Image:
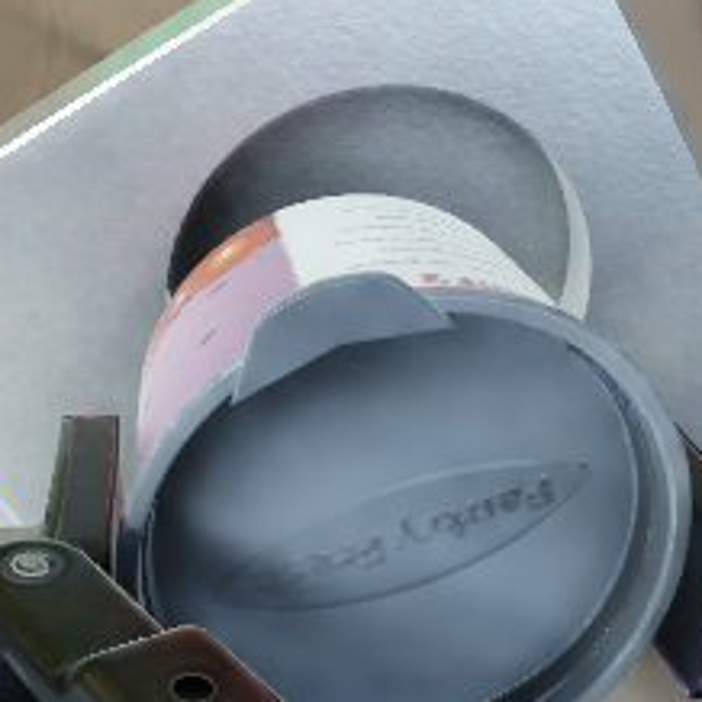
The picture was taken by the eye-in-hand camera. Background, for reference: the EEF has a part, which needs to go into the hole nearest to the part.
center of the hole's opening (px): (383, 295)
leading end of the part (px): (347, 392)
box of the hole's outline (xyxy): [166, 85, 590, 479]
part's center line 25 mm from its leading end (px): (375, 469)
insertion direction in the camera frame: [0.00, -0.42, 0.91]
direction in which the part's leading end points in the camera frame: [-0.03, -0.35, 0.94]
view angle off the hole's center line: 25.6°
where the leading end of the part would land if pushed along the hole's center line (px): (341, 368)
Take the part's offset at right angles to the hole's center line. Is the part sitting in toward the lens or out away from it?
out
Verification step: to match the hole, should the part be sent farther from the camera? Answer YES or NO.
NO
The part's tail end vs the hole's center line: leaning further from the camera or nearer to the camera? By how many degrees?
4.0° nearer
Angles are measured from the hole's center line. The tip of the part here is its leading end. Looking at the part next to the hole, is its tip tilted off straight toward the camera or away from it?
Its tip is tilted off away from the camera.
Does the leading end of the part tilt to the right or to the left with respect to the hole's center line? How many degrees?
3.2° left
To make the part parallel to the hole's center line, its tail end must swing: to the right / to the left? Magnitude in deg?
3.2° left
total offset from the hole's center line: 13.5 mm
